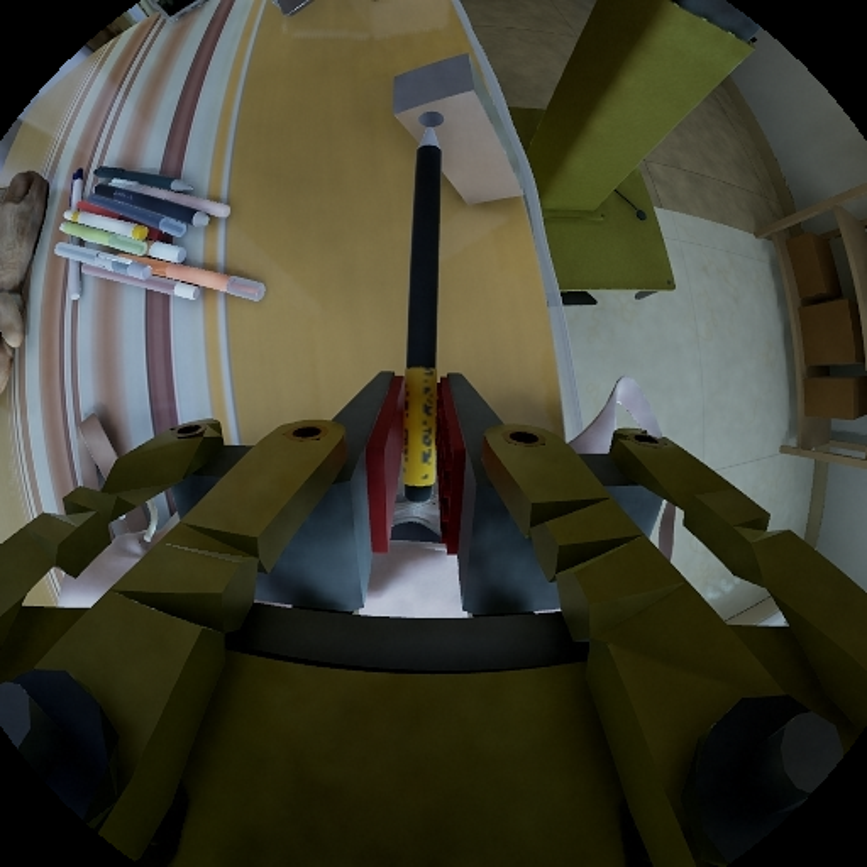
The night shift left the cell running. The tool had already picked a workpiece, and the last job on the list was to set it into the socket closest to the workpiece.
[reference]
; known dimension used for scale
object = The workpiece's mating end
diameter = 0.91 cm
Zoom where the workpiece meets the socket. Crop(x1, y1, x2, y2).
crop(330, 60, 500, 230)
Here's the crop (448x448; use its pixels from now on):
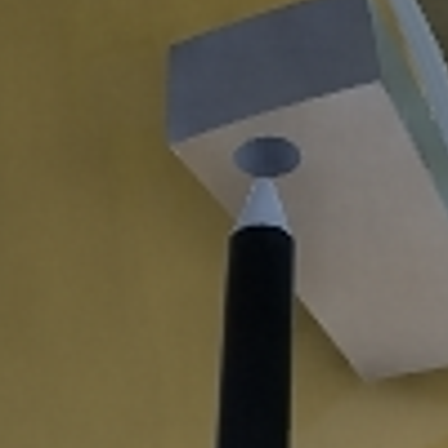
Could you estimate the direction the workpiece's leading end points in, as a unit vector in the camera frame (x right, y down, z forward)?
[0.03, -1.00, -0.09]
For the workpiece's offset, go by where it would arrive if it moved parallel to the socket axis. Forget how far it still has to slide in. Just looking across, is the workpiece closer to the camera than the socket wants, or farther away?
closer
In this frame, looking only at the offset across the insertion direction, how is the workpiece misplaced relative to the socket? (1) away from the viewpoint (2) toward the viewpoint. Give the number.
2
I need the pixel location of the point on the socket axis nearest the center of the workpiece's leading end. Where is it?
x=269, y=191
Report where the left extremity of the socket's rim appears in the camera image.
x=233, y=159
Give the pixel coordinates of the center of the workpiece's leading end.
x=264, y=178
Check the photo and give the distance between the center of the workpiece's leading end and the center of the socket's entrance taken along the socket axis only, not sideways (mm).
8 mm
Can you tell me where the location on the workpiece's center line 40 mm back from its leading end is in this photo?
x=255, y=395
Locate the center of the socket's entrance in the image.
x=267, y=157
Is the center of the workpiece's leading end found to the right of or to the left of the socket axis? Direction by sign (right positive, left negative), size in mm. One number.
-1
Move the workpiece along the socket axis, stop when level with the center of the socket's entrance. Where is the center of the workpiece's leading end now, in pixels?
x=262, y=144
